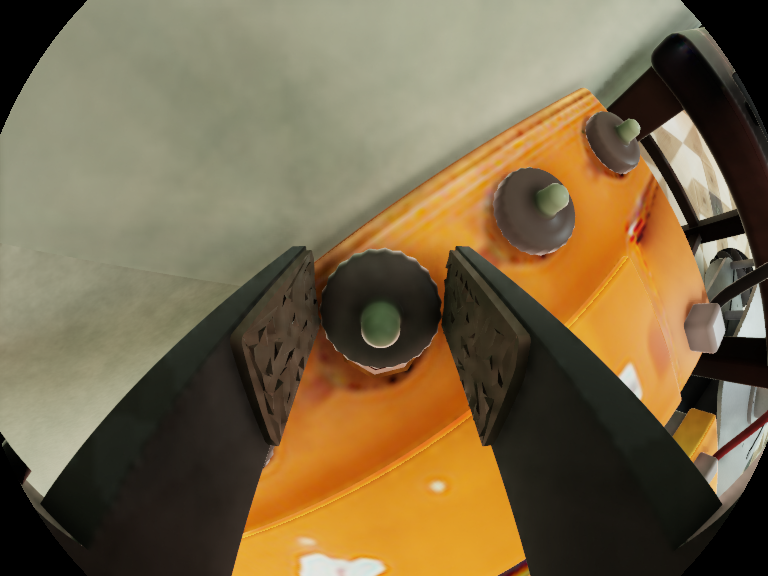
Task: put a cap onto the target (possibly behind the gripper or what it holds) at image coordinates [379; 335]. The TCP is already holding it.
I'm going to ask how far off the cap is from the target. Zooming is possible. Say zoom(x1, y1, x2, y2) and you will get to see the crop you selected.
zoom(260, 140, 510, 390)
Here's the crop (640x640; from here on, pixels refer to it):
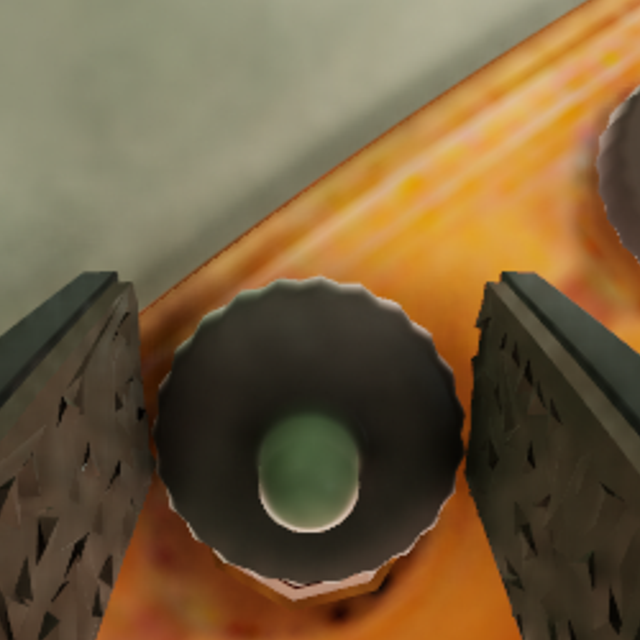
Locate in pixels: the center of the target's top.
(306, 499)
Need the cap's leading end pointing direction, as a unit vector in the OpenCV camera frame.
[-0.01, -0.20, 0.98]
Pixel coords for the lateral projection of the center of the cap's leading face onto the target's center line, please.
(305, 505)
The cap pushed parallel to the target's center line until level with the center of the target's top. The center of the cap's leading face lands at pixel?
(310, 424)
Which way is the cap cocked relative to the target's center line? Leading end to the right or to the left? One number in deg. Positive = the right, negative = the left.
-1
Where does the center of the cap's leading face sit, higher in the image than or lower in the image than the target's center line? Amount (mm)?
Higher, 10 mm
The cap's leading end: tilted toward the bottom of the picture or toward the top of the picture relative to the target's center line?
Up
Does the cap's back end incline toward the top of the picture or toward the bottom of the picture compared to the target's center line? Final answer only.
Down
